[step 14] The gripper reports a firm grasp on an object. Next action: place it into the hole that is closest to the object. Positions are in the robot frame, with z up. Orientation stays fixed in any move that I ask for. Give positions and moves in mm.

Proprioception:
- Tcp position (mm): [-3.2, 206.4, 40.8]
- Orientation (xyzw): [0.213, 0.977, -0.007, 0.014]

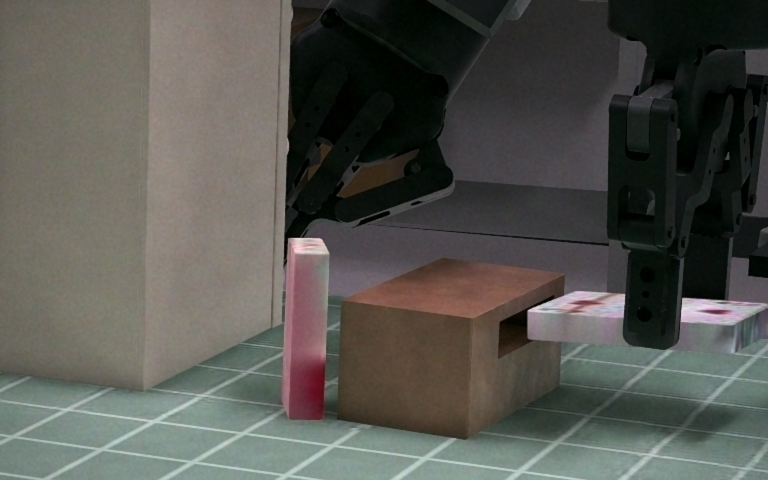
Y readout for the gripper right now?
206.4 mm
